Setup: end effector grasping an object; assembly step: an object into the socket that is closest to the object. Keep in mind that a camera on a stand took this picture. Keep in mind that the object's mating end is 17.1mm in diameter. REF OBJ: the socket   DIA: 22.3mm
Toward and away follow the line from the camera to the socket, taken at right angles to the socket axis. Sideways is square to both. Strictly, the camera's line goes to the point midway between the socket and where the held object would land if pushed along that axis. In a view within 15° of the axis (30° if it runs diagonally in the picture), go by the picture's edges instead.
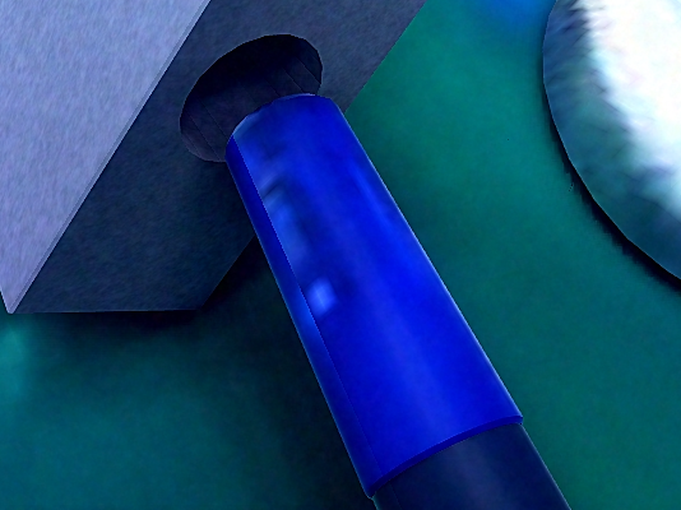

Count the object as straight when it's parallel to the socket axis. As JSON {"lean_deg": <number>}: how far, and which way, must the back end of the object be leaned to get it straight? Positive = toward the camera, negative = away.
{"lean_deg": 4}
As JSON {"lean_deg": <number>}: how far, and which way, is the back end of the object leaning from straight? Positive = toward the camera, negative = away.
{"lean_deg": -4}
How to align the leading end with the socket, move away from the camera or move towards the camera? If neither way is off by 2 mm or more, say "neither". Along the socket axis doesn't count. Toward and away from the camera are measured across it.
neither
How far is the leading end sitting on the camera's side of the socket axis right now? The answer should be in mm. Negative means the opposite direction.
0.1
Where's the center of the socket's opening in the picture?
[253, 101]
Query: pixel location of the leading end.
[279, 129]
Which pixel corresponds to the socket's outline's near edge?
[219, 58]
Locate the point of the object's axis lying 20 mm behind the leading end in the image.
[346, 262]
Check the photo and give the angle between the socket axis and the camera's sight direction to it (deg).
52
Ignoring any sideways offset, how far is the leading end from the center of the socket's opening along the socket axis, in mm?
6.6 mm
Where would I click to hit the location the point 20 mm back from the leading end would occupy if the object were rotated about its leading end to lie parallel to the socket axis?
[367, 242]
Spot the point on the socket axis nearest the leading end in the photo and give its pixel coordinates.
[277, 131]
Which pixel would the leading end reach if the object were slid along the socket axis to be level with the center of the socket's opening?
[255, 98]
